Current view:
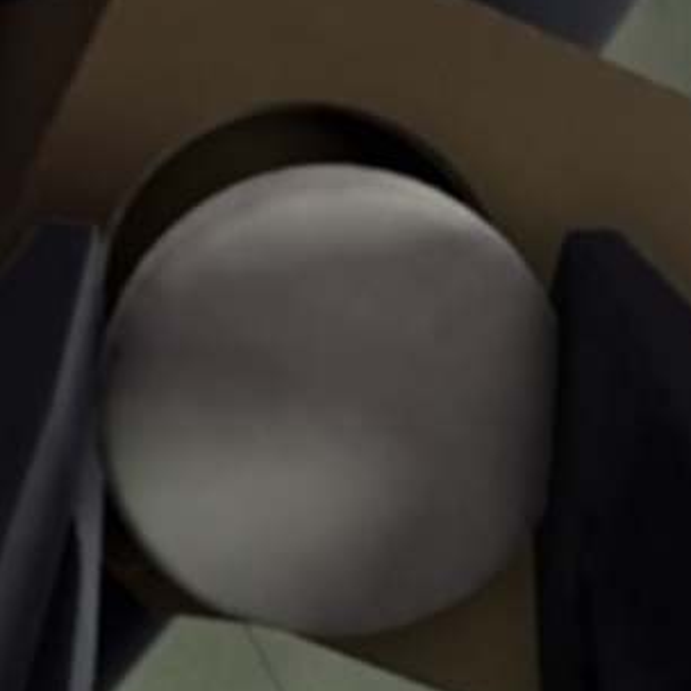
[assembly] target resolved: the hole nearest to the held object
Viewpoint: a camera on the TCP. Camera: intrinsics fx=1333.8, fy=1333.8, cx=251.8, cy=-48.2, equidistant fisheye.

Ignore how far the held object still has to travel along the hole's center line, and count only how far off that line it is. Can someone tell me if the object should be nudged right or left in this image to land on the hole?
It should be nudged left.
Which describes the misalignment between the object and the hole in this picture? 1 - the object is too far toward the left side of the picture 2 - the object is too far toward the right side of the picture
2
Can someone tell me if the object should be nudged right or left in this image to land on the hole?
It should be nudged left.
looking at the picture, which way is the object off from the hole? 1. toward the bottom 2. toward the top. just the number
1
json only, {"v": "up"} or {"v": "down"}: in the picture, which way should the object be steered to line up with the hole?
{"v": "up"}
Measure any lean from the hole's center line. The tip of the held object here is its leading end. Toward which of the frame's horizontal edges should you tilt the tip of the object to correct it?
Toward the bottom edge
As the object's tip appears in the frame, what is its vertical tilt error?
Tip tilted up
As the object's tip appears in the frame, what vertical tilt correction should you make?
Tip tilted down
